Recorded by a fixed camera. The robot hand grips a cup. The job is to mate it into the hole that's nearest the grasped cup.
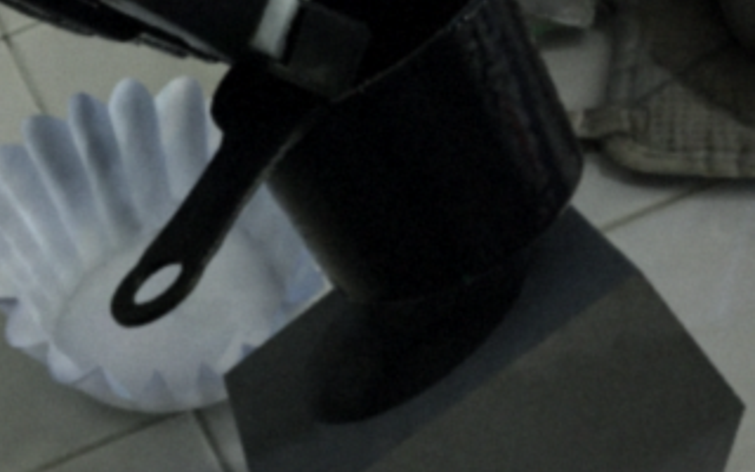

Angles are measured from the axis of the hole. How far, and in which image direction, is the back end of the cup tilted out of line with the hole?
9° to the right

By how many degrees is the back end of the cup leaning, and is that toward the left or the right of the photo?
9°, toward the right.
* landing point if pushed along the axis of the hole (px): (492, 268)

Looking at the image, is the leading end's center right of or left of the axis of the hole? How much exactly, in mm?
right, 25.9 mm

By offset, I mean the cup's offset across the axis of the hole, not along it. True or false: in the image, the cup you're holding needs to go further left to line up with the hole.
True
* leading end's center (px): (454, 221)
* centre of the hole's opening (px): (408, 323)
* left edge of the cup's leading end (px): (339, 292)
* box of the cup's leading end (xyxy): [335, 138, 584, 308]

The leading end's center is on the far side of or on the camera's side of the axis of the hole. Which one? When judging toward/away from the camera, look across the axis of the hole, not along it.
camera's side

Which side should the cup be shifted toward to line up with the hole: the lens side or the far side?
the far side

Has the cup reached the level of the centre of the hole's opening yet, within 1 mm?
no
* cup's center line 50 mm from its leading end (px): (368, 65)

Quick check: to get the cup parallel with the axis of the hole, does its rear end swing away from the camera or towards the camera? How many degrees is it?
away, 4°
